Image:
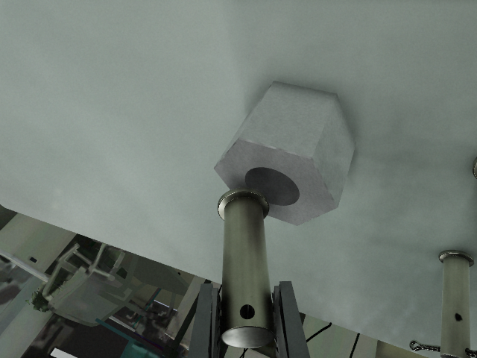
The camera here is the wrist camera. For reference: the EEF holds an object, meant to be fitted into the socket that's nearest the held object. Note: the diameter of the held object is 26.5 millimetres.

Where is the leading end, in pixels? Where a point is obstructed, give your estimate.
(243, 205)
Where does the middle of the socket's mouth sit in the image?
(271, 187)
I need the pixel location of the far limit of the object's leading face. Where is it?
(238, 222)
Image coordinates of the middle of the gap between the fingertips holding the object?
(246, 296)
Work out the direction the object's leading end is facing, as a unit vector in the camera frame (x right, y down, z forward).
[-0.01, -0.66, 0.76]
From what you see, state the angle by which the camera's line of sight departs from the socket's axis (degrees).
56
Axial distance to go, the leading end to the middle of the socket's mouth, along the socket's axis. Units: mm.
7.2 mm
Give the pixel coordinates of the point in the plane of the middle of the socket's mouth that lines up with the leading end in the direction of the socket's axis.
(248, 194)
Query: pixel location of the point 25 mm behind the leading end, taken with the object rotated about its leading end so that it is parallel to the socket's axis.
(222, 247)
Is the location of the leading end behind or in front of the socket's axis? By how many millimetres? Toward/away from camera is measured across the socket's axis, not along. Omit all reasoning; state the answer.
15.4 mm behind
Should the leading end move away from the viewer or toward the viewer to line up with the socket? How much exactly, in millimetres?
15.4 mm toward
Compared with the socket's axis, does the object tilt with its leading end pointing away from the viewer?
Yes
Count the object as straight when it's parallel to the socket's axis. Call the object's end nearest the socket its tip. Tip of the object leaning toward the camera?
No
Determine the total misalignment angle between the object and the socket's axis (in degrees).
27
